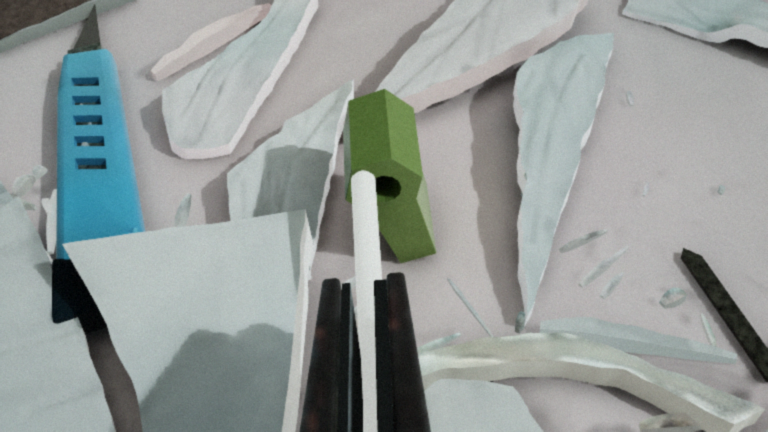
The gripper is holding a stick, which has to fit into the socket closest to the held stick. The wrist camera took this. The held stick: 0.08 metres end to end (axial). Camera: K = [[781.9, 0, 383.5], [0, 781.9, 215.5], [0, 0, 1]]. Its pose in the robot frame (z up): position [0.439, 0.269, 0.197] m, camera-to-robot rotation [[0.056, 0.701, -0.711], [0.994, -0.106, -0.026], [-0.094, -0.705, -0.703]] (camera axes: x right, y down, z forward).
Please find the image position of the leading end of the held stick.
(362, 174)

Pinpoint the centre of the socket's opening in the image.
(383, 189)

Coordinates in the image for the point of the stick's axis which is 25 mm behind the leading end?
(367, 249)

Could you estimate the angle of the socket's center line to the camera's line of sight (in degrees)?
43

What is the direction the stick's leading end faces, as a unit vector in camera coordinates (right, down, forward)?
[-0.06, -0.84, 0.53]

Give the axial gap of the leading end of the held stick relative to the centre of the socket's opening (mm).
6

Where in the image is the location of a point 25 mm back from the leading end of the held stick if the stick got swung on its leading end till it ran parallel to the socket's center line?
(366, 236)

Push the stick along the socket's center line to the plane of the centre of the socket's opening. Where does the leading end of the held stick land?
(362, 161)

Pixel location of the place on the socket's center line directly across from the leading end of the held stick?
(384, 202)

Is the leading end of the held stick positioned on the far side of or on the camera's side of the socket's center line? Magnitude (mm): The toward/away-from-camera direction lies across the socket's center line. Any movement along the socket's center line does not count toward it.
12 mm to the camera's side

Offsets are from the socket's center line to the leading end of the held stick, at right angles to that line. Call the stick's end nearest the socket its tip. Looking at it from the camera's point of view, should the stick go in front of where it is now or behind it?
behind

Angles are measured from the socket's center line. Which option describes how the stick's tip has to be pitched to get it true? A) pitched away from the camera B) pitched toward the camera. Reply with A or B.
A

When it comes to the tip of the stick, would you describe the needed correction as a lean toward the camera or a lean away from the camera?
Away

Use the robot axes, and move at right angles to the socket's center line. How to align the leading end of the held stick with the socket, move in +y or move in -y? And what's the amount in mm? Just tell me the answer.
5 mm +y

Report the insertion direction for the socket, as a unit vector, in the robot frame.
[-1.00, 0.00, 0.00]

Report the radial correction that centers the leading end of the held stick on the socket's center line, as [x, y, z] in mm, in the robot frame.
[0.0, 5.3, -11.9]

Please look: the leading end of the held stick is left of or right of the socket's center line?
left

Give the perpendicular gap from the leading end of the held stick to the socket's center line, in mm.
13
